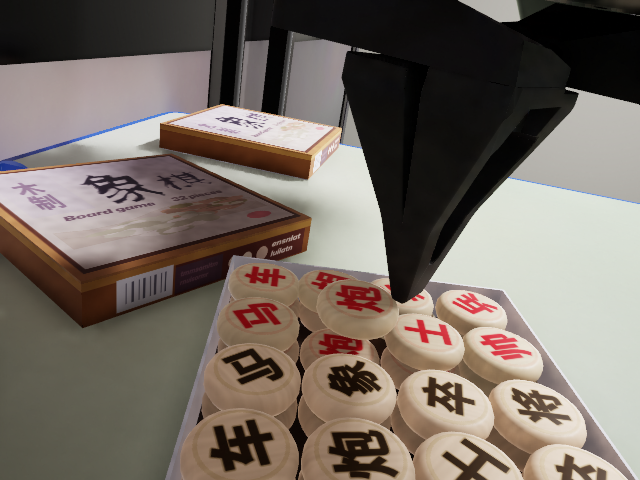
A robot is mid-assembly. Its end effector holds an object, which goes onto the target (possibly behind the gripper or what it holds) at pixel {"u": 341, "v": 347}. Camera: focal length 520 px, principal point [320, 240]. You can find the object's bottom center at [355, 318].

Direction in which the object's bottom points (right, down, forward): [-0.12, 0.88, 0.46]
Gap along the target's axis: 10.2 mm
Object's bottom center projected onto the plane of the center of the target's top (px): [350, 343]
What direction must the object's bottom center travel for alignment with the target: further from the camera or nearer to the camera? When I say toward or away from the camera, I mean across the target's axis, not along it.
Nearer
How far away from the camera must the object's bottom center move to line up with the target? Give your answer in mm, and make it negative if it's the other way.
-3.0
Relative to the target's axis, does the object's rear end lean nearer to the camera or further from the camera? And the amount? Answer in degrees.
4° nearer
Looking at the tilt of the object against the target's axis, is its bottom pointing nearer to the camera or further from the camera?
Further
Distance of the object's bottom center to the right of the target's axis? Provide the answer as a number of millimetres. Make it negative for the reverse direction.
2.6
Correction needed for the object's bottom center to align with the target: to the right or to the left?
Left
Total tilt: 4°
